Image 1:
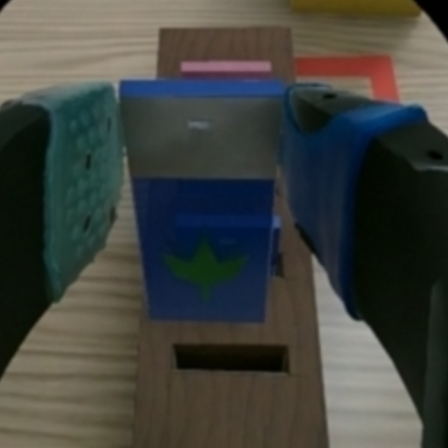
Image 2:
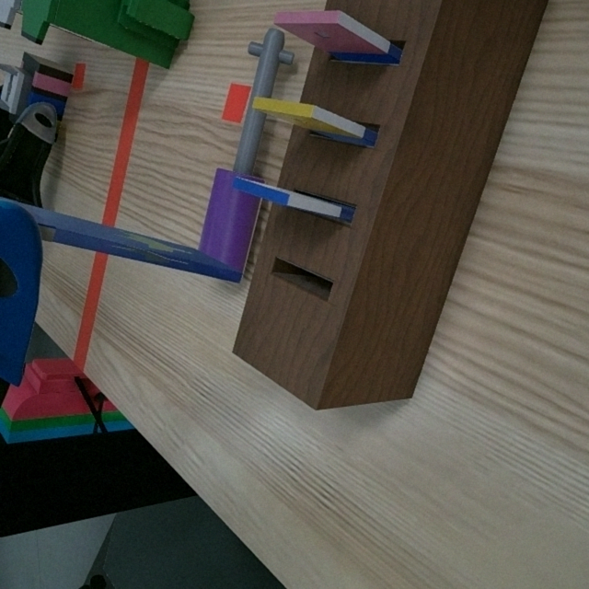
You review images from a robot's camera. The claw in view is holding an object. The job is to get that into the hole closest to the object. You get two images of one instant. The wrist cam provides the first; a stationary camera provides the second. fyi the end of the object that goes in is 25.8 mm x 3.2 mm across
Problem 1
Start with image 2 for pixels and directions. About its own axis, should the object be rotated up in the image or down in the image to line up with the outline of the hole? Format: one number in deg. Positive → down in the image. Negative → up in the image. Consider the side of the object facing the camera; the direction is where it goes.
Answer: 0
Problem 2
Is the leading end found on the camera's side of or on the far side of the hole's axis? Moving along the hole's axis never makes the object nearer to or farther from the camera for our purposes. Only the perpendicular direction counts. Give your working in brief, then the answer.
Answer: Image 2: leading end at [216, 265], hole at [299, 276]
Image 1: leading end at [206, 315], hole at [229, 358]
Let g be the gap along the axis, d the offset away from image 2's camera, and s the offset downward in image 2
s ≈ -0.7 mm
In image 2 it looks 25.0 mm out along the axis: 0.71 g + 0.71 d = 25.0
In image 1 it looks -4.9 mm across the axis (right is positive): -0.97 d + 0.24 s = -4.9
Solving: g = 30.3 mm, d = 4.9 mm
Final answer: far side
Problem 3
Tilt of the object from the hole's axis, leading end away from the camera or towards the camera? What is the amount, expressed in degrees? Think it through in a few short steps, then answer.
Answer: If it were straight, the object would be seen about 54° from end-on
It's seen about 52° from end-on
Its rear end leans 54 - 52 = 2° towards the camera, so its leading end points away from the camera
Final answer: away, 2 degrees
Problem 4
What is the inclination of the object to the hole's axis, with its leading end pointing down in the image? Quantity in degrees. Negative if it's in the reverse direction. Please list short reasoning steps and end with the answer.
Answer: Leading end at [216, 265]
50 mm back along its center line: [50, 224]
If it were straight, that would be at [44, 245]
The difference has a component of 20.9 px up in the image
At about 4.28 px/mm, that's 20.9 / 4.28 = 4.9 mm
Its rear end leans asin(4.9 / 50) = 6° that way, so its leading end points down in the image
Final answer: 6
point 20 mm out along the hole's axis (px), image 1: [228, 330]
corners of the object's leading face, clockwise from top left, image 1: [149, 306], [264, 309], [265, 323], [148, 320]
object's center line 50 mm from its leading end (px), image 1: [203, 183]
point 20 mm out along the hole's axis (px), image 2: [253, 271]
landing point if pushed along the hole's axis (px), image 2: [289, 273]
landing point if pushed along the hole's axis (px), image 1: [209, 360]
